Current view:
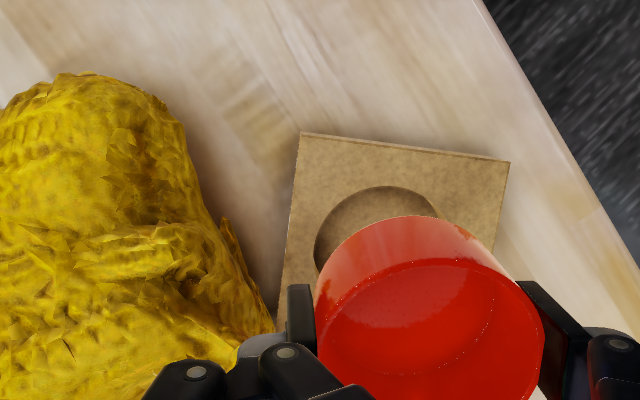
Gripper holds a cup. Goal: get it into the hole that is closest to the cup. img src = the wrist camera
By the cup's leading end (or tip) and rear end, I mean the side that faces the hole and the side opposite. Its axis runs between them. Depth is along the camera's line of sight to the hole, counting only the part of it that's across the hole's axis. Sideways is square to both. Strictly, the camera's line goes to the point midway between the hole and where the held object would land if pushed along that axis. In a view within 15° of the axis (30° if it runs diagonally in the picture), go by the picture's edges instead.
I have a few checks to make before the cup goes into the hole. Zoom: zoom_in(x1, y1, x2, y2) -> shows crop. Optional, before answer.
zoom_in(200, 40, 560, 400)
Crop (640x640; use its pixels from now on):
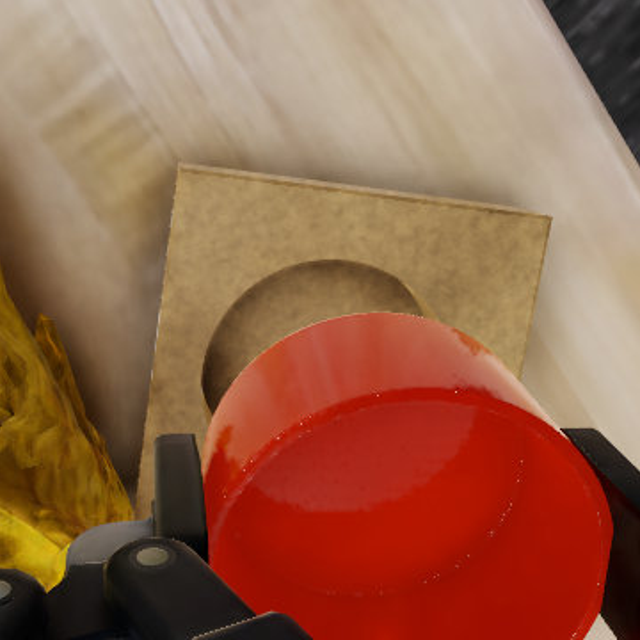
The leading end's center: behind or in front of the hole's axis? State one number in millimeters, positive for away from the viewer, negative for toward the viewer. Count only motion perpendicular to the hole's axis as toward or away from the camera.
-4
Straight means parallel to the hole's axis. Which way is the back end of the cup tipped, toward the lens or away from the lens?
Away from the lens
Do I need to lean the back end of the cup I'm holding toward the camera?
Yes.
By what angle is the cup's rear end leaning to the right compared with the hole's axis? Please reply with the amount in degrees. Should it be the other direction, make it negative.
-5
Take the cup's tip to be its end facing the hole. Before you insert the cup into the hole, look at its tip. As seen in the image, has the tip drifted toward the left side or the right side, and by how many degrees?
The right side, 5 degrees
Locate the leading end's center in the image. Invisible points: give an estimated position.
[366, 461]
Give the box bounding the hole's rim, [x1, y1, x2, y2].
[202, 260, 453, 502]
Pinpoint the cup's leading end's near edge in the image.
[291, 329]
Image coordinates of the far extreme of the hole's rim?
[385, 488]
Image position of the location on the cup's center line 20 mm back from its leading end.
[389, 525]
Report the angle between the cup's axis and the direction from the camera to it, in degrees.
33
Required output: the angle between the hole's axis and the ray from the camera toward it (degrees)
19
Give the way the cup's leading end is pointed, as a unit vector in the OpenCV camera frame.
[-0.03, -0.35, 0.94]
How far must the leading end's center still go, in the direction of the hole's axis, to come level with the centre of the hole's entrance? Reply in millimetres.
60 mm
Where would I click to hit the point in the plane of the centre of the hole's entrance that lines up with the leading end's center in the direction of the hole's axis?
[318, 371]
